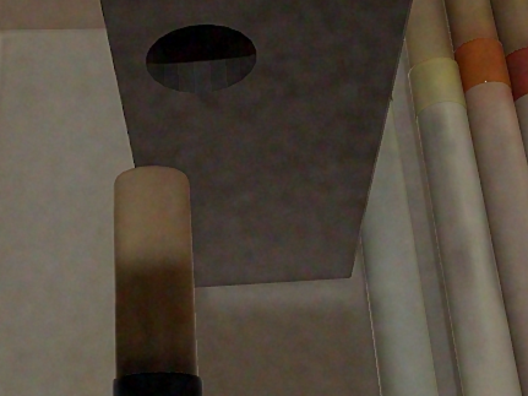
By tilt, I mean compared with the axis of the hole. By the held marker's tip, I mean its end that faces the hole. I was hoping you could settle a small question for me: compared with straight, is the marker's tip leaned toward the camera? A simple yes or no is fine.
Yes
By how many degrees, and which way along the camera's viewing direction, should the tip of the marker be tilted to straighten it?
7° away from the camera
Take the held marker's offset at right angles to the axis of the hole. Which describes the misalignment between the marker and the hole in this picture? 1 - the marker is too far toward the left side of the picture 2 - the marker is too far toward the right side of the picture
1
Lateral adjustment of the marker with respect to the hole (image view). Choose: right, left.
Right
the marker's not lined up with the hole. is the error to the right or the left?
to the left
